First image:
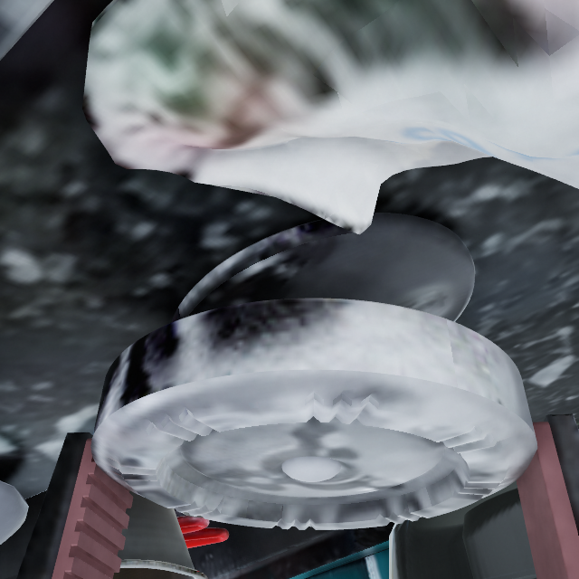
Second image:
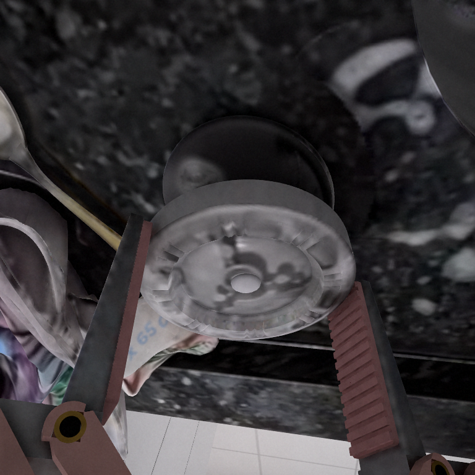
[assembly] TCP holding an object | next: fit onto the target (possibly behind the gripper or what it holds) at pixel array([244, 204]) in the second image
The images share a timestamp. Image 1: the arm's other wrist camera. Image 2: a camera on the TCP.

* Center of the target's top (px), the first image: [328, 334]
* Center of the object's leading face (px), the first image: [310, 410]
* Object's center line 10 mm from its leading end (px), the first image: [311, 461]
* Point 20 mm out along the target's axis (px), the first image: [355, 416]
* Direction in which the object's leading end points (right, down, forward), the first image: [0.01, -0.81, 0.58]
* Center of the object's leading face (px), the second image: [245, 260]
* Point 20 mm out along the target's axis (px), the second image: [234, 233]
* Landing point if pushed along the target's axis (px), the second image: [253, 230]
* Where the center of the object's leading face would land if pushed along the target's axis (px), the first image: [286, 325]
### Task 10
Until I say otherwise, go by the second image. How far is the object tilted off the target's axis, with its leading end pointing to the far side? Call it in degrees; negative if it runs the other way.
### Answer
-6.7
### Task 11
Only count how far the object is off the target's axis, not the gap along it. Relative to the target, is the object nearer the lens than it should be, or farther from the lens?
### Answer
Farther
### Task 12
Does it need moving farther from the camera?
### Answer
No.
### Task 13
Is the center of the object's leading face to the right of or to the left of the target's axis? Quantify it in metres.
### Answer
0.006 m right
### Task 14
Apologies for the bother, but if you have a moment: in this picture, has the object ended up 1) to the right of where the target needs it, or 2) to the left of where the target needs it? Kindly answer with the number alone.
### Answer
1
